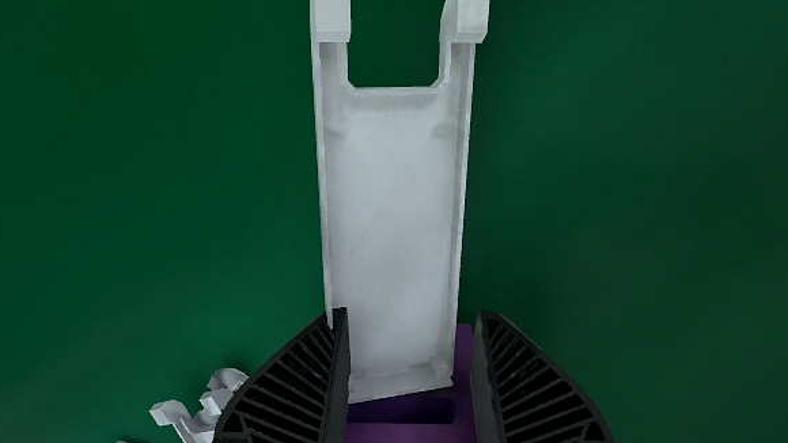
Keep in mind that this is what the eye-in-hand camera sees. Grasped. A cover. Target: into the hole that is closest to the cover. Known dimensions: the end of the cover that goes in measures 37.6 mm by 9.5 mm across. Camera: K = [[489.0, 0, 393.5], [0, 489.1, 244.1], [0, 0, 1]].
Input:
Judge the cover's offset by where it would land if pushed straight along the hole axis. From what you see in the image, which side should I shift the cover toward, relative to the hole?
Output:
The left
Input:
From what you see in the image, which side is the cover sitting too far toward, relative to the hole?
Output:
The right
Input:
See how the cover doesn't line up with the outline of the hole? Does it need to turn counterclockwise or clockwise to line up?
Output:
clockwise
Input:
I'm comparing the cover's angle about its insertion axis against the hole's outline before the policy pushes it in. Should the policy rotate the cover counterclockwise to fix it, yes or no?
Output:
No.
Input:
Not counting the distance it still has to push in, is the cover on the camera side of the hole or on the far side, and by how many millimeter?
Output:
On the far side, 6.1 mm.
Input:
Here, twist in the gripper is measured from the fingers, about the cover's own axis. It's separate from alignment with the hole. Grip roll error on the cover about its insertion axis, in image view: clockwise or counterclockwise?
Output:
counterclockwise
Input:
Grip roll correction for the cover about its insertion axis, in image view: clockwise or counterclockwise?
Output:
clockwise
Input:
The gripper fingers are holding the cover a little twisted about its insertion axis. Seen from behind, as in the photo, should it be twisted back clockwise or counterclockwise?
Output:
Clockwise
